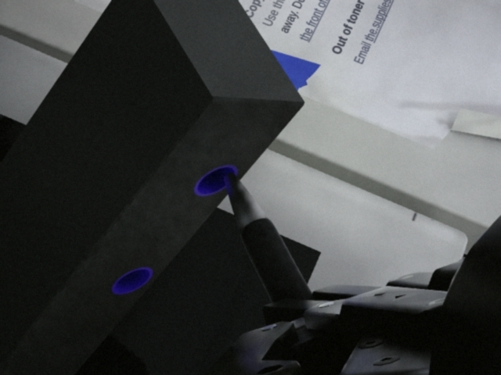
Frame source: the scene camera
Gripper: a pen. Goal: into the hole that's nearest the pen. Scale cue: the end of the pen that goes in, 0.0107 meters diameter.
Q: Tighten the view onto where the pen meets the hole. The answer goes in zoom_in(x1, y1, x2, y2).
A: zoom_in(150, 100, 330, 280)
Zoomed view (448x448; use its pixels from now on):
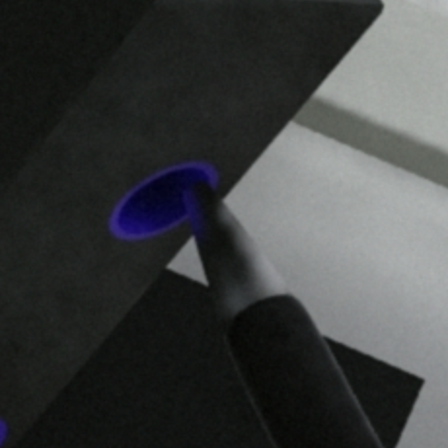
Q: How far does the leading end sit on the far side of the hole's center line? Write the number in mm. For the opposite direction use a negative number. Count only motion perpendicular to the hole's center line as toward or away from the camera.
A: -3.9
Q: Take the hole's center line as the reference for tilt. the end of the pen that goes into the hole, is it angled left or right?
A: right
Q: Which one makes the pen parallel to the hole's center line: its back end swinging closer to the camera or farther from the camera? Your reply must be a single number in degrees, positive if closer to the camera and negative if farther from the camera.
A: -1
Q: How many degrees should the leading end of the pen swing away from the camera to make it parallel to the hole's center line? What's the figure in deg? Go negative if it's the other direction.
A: -1
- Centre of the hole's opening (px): [163, 201]
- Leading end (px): [195, 189]
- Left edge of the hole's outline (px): [119, 227]
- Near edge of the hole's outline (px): [151, 180]
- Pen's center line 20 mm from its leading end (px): [265, 326]
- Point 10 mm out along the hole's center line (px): [202, 266]
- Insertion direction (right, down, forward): [-0.46, -0.77, 0.44]
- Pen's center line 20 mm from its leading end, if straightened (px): [274, 322]
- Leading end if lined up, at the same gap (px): [174, 219]
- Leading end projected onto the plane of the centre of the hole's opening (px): [184, 171]
